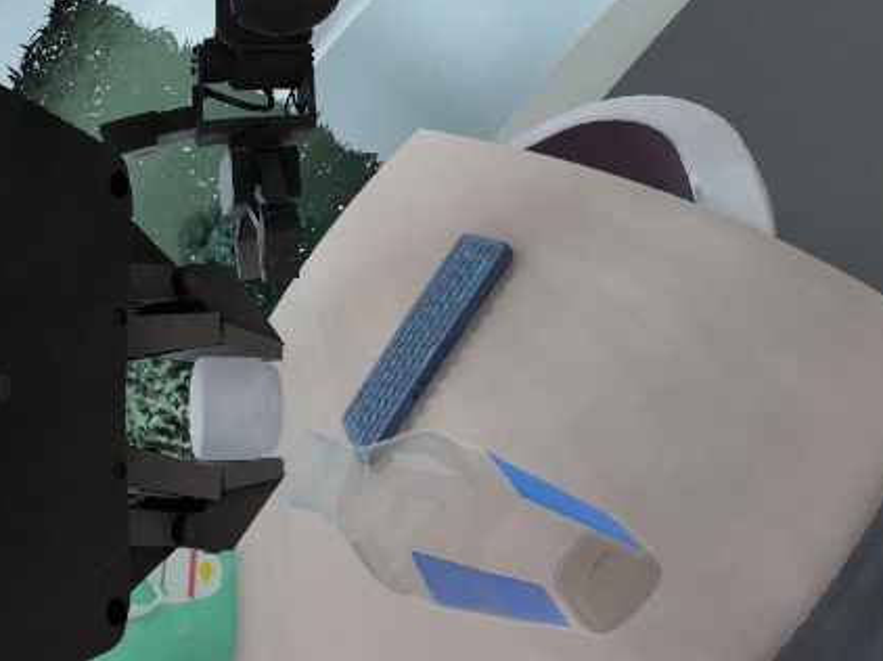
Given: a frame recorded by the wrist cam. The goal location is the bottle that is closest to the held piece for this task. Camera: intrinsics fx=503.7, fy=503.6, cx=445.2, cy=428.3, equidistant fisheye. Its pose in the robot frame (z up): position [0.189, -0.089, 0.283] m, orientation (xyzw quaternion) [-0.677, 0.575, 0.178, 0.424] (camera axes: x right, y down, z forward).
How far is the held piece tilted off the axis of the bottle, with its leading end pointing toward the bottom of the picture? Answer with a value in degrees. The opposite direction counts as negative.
-22
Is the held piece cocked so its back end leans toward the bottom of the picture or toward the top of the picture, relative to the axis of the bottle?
down
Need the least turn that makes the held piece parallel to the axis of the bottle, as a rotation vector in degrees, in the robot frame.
[2, 22, 0]
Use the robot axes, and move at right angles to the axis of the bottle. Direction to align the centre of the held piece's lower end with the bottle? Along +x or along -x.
-x
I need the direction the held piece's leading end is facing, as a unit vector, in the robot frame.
[0.38, -0.04, -0.92]
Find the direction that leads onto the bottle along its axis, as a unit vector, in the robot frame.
[0.00, 0.00, -1.00]
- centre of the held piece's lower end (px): [269, 408]
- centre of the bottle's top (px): [302, 468]
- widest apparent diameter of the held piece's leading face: 91 px
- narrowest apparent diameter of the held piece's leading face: 26 px
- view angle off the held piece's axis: 73°
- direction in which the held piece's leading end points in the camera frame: [0.80, -0.01, 0.60]
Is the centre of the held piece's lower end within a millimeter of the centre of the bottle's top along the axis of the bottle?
no
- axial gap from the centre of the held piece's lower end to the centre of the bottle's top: 18.3 mm
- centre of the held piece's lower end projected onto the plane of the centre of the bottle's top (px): [317, 429]
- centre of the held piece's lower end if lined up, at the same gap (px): [253, 448]
